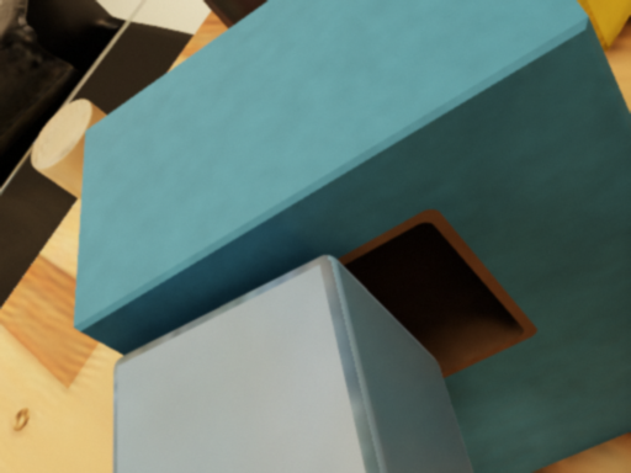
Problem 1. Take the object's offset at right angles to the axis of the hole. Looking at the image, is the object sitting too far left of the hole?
Yes
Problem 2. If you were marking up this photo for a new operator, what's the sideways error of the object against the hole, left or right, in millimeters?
Left, 11.7 mm
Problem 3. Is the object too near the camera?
Yes
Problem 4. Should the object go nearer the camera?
No
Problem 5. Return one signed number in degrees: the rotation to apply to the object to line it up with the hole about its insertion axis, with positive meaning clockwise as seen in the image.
-3
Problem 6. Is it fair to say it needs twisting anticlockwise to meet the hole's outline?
Yes
